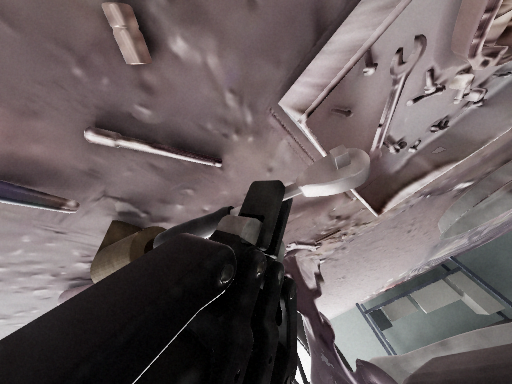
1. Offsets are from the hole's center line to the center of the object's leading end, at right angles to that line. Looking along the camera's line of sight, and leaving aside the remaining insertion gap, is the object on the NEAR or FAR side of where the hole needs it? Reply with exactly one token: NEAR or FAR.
NEAR
